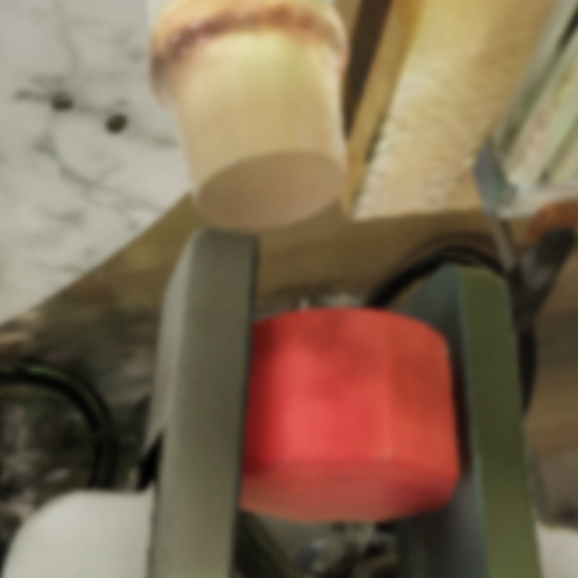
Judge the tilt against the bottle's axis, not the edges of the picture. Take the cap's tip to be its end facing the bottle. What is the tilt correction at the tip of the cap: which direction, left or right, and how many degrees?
Left, 11°

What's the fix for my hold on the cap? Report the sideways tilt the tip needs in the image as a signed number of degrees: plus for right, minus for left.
-11°

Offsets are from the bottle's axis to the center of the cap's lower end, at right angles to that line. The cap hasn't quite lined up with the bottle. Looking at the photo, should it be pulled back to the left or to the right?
It should be pulled back to the left.

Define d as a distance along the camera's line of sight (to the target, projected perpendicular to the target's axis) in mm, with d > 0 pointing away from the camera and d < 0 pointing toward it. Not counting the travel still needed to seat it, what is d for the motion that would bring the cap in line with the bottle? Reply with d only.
-6

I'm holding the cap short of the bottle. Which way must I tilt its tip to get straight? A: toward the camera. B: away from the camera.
A
